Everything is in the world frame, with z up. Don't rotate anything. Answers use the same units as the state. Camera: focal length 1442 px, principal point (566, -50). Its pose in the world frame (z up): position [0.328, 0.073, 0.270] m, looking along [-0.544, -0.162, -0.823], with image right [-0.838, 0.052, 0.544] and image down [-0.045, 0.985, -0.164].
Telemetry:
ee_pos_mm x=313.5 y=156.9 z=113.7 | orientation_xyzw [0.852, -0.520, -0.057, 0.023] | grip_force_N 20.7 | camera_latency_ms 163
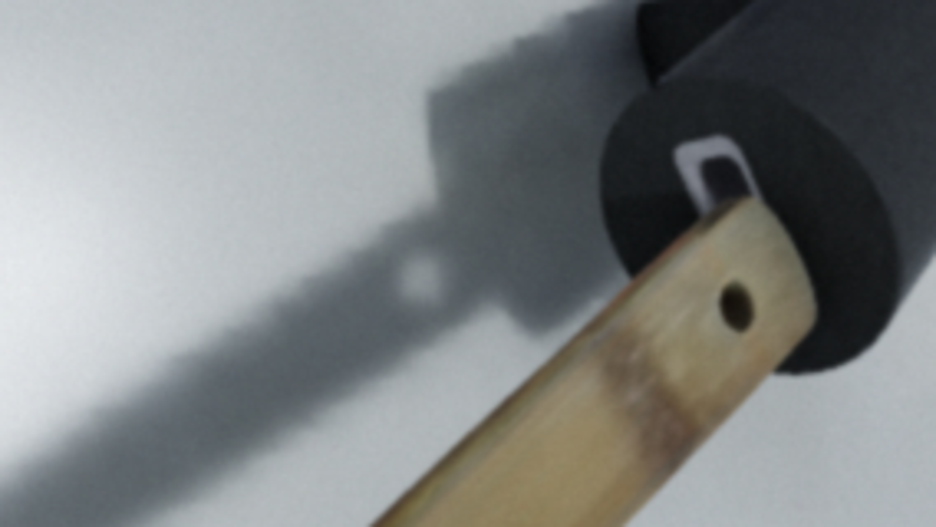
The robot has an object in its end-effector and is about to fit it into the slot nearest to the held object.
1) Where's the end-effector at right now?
x=313.5 y=156.9 z=113.7

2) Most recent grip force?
20.7 N

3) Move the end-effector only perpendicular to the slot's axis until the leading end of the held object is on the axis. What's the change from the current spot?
x=3.6 y=-3.0 z=-6.2
